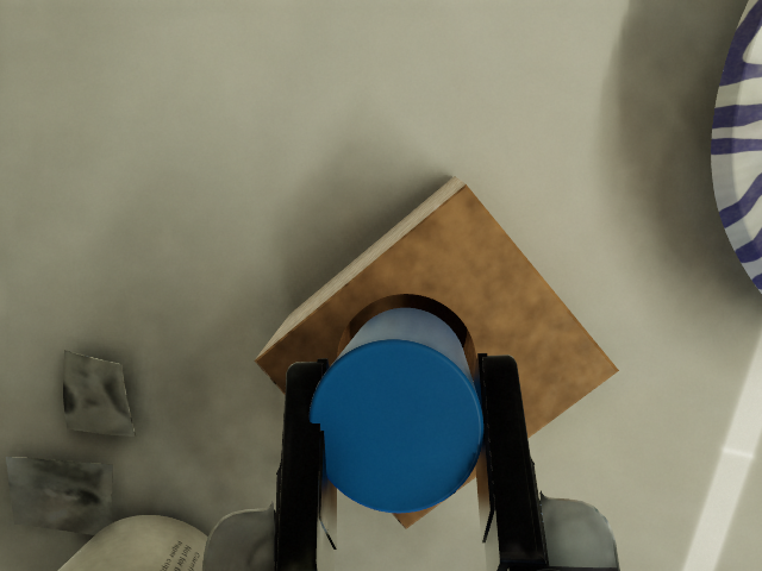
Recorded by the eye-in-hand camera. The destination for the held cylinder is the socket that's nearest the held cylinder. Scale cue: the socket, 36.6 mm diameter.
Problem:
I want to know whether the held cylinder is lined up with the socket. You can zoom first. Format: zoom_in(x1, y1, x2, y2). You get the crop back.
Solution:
zoom_in(250, 221, 600, 571)
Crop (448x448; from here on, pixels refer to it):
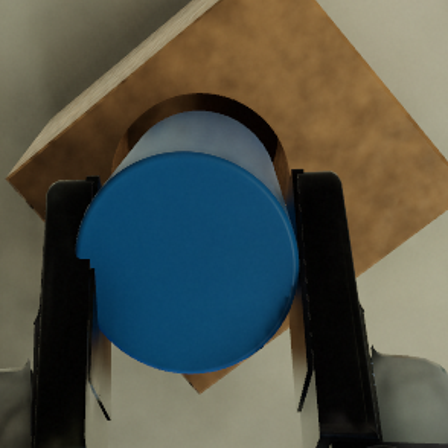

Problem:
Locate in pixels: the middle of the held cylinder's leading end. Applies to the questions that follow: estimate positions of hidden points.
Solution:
(200, 186)

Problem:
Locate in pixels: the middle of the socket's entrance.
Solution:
(200, 180)

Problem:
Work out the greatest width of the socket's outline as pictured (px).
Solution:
178 px

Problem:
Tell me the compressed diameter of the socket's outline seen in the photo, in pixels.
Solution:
170 px

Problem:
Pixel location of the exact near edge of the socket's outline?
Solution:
(204, 93)

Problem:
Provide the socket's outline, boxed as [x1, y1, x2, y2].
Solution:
[111, 93, 289, 264]

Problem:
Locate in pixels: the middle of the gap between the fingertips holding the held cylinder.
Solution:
(189, 204)

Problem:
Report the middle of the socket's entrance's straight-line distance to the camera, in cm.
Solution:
18.6 cm

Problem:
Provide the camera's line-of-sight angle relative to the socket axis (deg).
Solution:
17°

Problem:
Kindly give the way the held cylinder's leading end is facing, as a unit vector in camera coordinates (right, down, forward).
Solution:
[0.05, -0.05, 1.00]

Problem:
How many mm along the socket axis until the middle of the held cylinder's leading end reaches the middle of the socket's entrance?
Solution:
5 mm

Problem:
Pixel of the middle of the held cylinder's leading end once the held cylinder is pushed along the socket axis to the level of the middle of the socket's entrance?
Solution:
(200, 178)

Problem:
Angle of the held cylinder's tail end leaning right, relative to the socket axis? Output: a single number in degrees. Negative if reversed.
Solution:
-1

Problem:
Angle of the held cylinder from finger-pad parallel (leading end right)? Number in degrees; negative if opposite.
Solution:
2

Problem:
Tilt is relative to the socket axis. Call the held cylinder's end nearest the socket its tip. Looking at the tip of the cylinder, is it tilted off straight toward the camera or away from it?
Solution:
Away
